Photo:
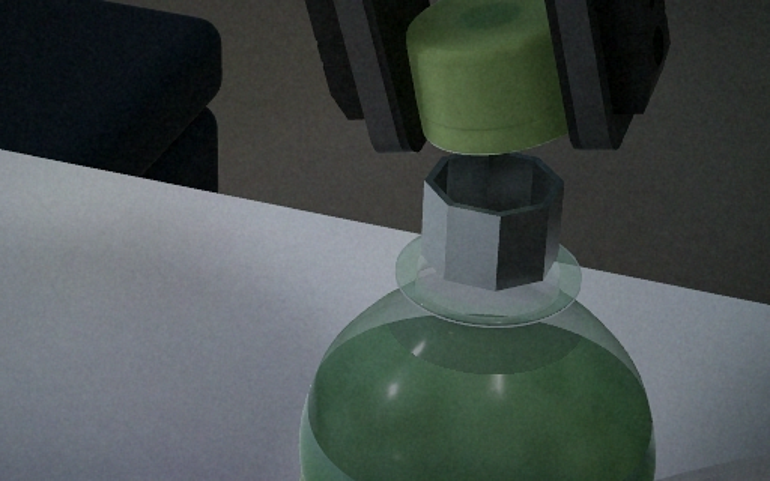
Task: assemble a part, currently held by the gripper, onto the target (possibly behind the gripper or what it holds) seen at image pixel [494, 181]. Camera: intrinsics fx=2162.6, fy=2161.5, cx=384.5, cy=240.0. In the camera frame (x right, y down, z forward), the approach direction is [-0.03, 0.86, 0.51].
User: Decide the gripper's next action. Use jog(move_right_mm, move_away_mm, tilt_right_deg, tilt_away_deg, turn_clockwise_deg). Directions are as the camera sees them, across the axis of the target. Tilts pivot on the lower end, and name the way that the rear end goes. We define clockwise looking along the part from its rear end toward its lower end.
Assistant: jog(-1.5, 0.6, 13, -1, 0)
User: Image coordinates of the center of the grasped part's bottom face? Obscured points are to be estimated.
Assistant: (507, 113)
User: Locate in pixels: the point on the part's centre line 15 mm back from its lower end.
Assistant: (492, 32)
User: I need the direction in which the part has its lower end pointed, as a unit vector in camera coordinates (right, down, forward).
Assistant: [0.20, 0.86, 0.47]
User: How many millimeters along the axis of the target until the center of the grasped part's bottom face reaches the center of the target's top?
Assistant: 13 mm
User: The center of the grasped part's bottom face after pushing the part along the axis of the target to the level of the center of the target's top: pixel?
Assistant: (503, 183)
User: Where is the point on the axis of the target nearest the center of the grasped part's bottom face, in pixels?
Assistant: (499, 111)
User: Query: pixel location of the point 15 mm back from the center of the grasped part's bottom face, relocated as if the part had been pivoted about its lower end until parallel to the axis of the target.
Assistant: (513, 32)
